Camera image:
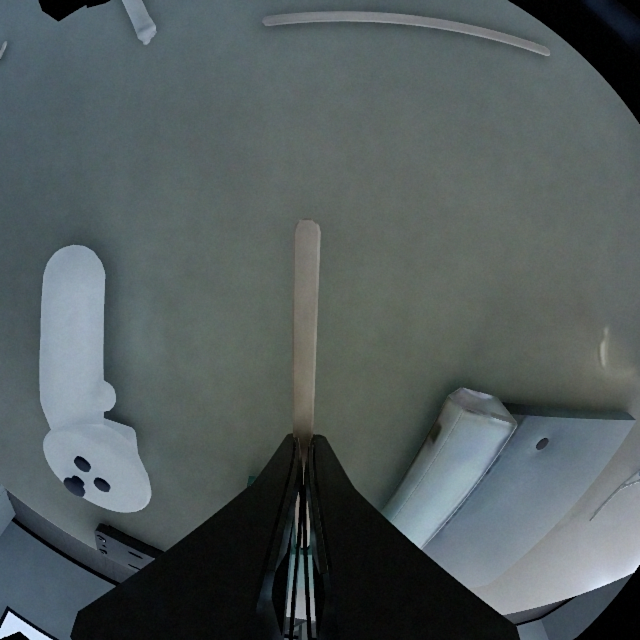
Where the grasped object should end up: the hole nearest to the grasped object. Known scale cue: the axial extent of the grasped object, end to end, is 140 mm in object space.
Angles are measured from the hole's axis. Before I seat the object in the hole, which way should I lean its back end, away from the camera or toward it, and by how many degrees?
Away from the camera, by 4 degrees.
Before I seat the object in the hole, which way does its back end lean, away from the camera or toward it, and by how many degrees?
Toward the camera, by 4 degrees.
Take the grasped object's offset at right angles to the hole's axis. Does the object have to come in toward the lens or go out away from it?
out
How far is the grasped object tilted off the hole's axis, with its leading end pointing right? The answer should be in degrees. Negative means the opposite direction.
0
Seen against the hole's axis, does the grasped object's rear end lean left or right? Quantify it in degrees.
0°
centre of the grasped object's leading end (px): (302, 546)
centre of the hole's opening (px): (302, 546)
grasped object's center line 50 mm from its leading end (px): (302, 489)
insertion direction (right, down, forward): [-0.04, 0.94, 0.35]
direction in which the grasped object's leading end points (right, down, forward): [-0.04, 0.91, 0.41]
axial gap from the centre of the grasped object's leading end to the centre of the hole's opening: 9.1 mm
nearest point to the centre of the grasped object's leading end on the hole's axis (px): (302, 537)
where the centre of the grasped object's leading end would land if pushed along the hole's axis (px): (302, 555)
